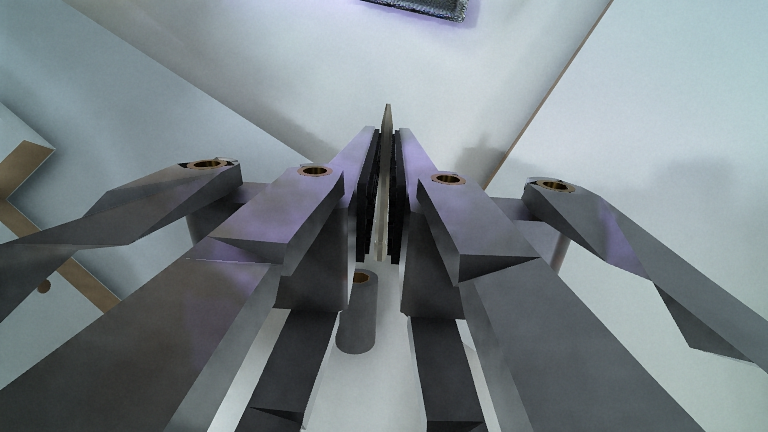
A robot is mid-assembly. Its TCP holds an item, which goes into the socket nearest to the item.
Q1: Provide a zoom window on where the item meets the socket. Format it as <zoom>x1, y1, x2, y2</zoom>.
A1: <zoom>300, 190, 440, 330</zoom>
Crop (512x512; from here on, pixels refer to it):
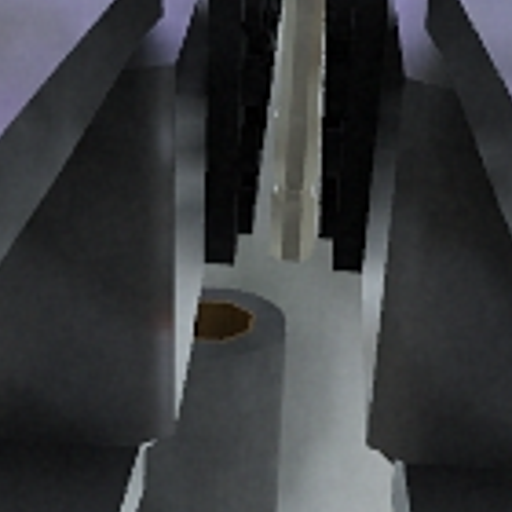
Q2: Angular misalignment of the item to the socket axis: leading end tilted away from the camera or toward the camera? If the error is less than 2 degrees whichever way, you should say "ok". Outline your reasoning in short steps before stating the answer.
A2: If it were straight, the item would be seen about 67° from end-on
It's seen about 63° from end-on
Its rear end leans 67 - 63 = 4° toward the camera, so its leading end points away from the camera
Final answer: away
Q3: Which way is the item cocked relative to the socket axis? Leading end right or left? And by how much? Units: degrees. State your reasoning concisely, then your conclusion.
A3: Leading end at (290, 251)
30 mm back along its center line: (302, 41)
If it were straight, that would be at (302, 37)
The difference has a component of 0.1 px right
At about 7.71 px/mm, that's 0.1 / 7.71 = 0.0 mm
Its rear end leans asin(0.0 / 30) = 0° that way
Final answer: 0 degrees
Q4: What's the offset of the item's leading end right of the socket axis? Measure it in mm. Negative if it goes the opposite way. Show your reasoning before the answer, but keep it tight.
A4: Leading end at (290, 251), socket at (210, 319)
Gap along the axis ≈ 11.9 mm
Pushed straight in, it lands at (286, 330)
Its miss has a component of 76.6 px right
Scale that way ≈ 7.09 px/mm
Offset = 76.6 / 7.09 = 10.8 mm
Final answer: 10.8
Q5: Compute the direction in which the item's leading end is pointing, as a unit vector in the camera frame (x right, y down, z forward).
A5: [-0.06, 0.95, 0.32]
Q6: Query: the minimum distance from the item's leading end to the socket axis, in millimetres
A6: 11.0 mm
